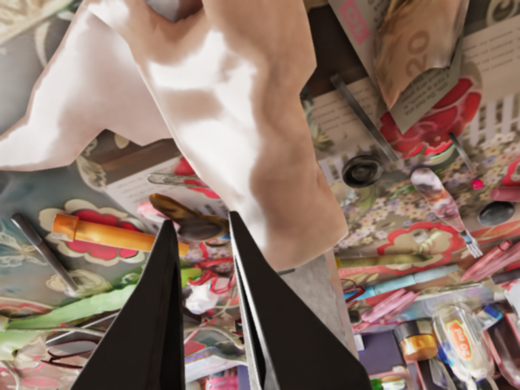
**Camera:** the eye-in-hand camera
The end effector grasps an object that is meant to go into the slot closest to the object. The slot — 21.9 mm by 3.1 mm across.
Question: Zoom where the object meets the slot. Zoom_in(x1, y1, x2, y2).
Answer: zoom_in(120, 150, 350, 380)
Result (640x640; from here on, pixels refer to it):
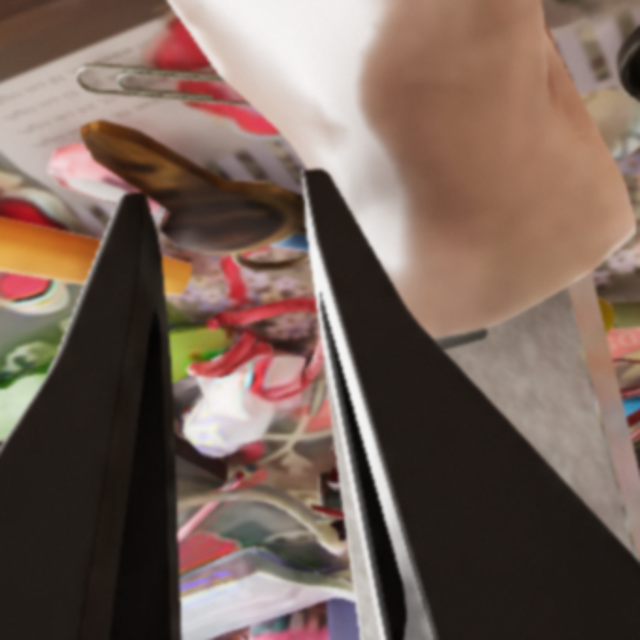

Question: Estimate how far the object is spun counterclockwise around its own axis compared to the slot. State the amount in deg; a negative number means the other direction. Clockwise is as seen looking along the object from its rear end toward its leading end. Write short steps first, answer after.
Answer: Across its leading end, its midline runs from (278, 270) to (329, 253)
Matched to the slot, that would run from (278, 269) to (329, 254)
So it's rolled about 1° counterclockwise
Final answer: 1

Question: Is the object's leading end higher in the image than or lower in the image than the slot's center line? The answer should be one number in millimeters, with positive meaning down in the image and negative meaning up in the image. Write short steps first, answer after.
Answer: Leading end at (303, 262), slot at (436, 344)
Gap along the axis ≈ 54.9 mm
Pushed straight in, it lands at (417, 334)
Its miss has a component of 11.1 px up in the image
Scale that way ≈ 4.85 px/mm
Offset = 11.1 / 4.85 = 2.3 mm
Final answer: -2.3

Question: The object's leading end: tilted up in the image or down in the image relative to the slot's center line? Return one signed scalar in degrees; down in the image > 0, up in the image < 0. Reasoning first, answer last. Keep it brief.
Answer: Leading end at (303, 262)
50 mm back along its center line: (117, 145)
If it were straight, that would be at (121, 145)
The difference has a component of 0.1 px up in the image
At about 7.89 px/mm, that's 0.1 / 7.89 = 0.0 mm
Its rear end leans asin(0.0 / 50) = 0° that way
Final answer: 0

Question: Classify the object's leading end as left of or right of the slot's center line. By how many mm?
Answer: Left, 4.3 mm

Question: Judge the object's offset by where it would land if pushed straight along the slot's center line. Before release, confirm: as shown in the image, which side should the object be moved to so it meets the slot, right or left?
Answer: Right

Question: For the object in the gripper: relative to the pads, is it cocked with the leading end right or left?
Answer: Right
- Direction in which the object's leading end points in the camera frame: [0.37, 0.39, 0.85]
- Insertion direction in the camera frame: [0.35, 0.39, 0.85]
